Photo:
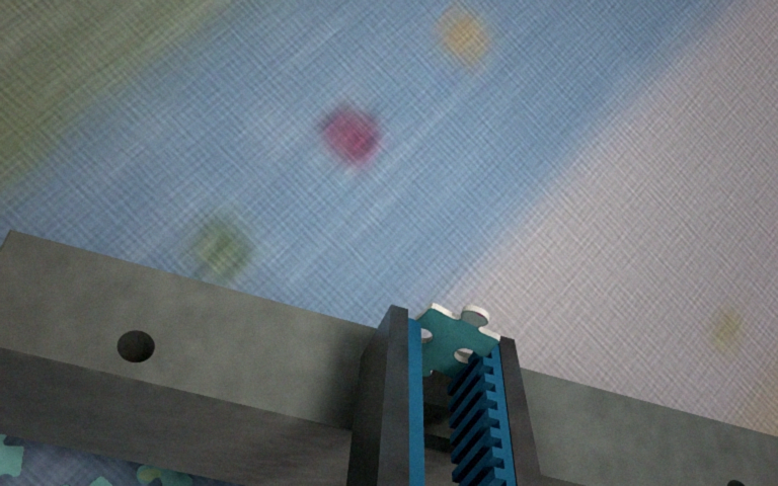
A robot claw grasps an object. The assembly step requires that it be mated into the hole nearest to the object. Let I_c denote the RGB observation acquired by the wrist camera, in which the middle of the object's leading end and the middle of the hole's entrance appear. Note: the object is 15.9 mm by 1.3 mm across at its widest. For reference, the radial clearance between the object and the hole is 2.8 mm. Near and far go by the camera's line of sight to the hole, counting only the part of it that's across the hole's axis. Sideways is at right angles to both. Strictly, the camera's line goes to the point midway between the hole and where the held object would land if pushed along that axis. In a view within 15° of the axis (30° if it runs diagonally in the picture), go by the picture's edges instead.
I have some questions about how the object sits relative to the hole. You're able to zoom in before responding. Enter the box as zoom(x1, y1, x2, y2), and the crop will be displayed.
zoom(220, 146, 560, 486)
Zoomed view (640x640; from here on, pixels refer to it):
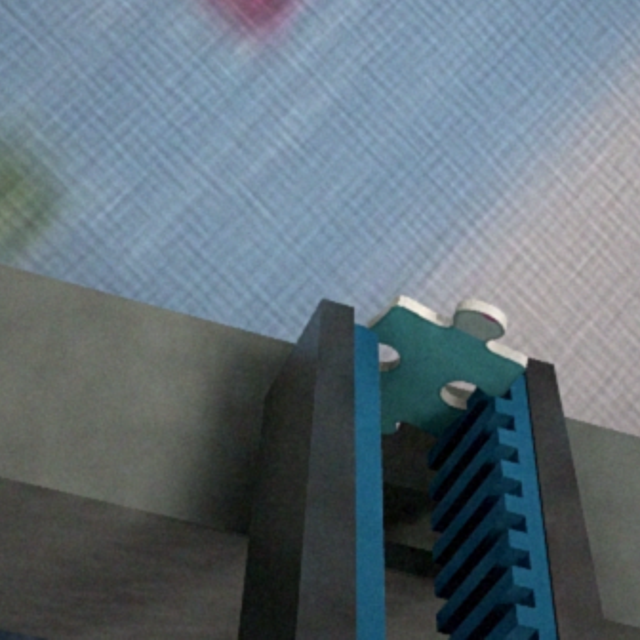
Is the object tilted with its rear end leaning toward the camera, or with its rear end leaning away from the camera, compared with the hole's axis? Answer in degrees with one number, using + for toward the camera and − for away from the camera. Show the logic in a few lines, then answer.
If it were straight, the object would be seen about 35° from end-on
It's seen about 33° from end-on
Its rear end leans 35 - 33 = 2° toward the camera, so its leading end points away from the camera
Answer: 2
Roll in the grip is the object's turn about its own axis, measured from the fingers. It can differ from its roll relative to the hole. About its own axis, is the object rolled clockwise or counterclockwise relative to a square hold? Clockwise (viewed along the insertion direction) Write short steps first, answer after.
Across its leading end, its midline runs from (348, 413) to (389, 434)
Square in the fingers, that would run from (347, 418) to (390, 429)
So it's rolled about 12° clockwise
Answer: clockwise
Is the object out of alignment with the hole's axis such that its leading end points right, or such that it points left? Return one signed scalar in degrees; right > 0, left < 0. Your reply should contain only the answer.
-3
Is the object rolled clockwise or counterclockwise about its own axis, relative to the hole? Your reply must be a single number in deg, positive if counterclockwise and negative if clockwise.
-12
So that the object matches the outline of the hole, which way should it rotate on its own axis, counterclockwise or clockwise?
counterclockwise
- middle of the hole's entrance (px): (465, 530)
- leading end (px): (368, 424)
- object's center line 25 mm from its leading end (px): (467, 328)
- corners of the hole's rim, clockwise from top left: (379, 480), (550, 523), (551, 580), (375, 537)
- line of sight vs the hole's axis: 35°
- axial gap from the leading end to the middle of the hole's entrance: 3.6 mm
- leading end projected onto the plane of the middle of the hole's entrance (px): (357, 437)
